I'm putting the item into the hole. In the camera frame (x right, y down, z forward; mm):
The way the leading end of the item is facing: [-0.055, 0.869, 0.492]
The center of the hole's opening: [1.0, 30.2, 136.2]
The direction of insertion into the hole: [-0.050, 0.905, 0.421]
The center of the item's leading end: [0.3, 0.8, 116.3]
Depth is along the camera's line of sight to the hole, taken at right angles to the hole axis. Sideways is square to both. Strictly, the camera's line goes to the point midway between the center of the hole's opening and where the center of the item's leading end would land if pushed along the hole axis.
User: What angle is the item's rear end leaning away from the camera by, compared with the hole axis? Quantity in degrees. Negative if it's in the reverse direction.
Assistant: -5

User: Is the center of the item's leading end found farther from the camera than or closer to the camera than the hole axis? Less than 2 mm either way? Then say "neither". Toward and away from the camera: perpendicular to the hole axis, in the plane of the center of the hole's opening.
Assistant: closer

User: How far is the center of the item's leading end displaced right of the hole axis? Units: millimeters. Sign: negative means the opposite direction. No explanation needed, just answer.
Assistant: -2.2

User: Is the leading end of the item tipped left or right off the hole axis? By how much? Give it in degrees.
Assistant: 0°
